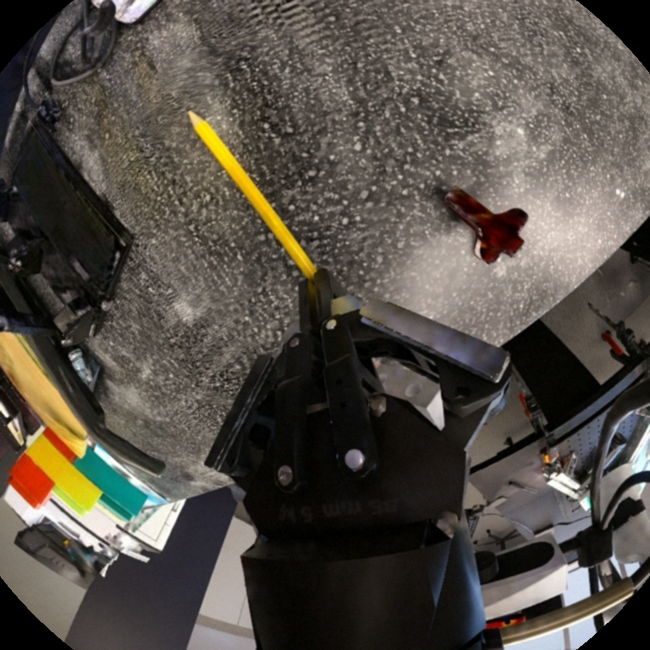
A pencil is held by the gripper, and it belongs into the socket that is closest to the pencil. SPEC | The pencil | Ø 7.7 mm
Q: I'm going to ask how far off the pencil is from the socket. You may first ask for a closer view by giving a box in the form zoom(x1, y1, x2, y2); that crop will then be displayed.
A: zoom(340, 330, 440, 430)
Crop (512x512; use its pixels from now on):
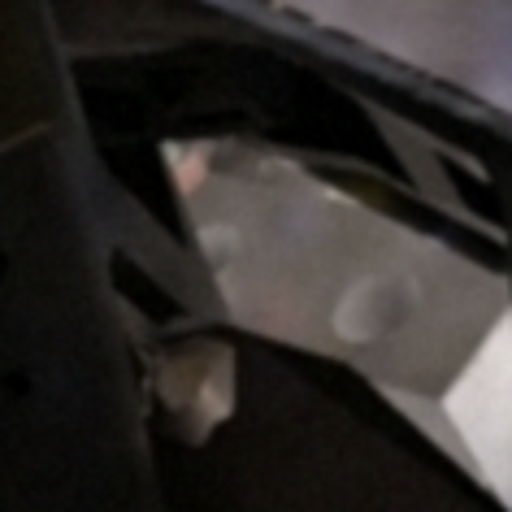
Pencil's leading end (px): (185, 176)
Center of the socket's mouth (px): (202, 254)
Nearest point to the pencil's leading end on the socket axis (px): (152, 186)
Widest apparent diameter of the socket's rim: 84 px
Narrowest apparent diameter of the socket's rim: 47 px
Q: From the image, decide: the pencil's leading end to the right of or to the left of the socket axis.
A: Right
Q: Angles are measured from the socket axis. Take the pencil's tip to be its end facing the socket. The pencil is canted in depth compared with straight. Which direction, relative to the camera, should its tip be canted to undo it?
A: Toward the camera
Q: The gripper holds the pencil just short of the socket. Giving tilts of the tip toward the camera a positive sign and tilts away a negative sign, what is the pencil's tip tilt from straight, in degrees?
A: -9°
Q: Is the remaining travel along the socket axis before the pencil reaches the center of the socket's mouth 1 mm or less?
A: No
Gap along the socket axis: 13.8 mm
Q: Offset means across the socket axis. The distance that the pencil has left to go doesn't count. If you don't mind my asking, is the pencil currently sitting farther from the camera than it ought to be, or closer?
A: closer
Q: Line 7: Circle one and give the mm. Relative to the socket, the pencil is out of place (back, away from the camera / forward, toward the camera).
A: Forward, toward the camera, 3.0 mm
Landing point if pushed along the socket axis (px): (234, 246)
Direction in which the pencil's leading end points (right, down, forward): [0.54, 0.70, 0.47]
